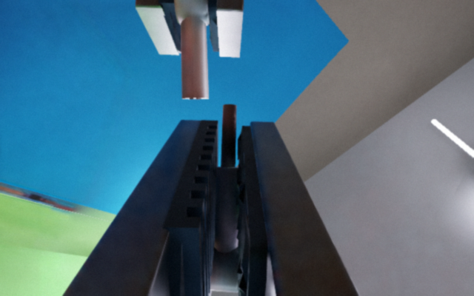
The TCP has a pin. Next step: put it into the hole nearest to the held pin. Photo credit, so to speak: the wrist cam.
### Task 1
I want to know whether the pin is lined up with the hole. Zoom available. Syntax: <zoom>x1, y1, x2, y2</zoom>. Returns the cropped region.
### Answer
<zoom>160, 80, 310, 230</zoom>
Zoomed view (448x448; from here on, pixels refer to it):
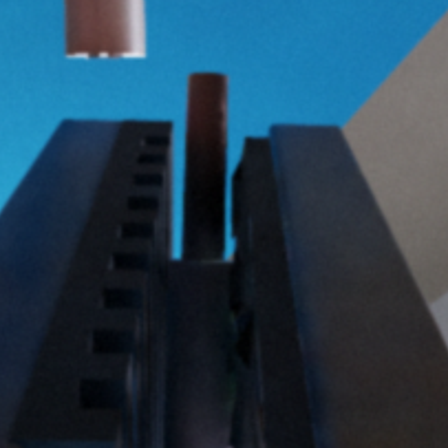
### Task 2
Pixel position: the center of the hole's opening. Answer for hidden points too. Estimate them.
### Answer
(106, 54)
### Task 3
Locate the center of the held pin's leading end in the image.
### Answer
(208, 72)
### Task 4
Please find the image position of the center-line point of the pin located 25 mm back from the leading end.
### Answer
(199, 391)
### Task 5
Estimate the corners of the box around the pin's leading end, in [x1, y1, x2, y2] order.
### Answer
[187, 68, 228, 76]
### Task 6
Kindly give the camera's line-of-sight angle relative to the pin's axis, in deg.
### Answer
79.6°
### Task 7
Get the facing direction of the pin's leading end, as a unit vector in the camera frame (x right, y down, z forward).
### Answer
[0.03, -1.00, 0.03]
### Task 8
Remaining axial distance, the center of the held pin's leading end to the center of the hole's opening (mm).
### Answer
1.3 mm
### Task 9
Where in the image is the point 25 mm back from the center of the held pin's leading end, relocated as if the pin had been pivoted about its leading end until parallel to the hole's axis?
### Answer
(198, 382)
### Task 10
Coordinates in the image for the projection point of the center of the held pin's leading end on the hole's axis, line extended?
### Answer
(105, 70)
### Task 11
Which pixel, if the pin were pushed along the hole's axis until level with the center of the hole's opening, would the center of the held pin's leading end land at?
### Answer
(208, 56)
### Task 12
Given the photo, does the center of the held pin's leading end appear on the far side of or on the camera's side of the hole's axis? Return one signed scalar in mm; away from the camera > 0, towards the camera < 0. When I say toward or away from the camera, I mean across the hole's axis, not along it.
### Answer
-2.4
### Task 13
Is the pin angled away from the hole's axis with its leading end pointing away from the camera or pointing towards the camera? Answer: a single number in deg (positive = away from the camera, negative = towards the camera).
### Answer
6.4
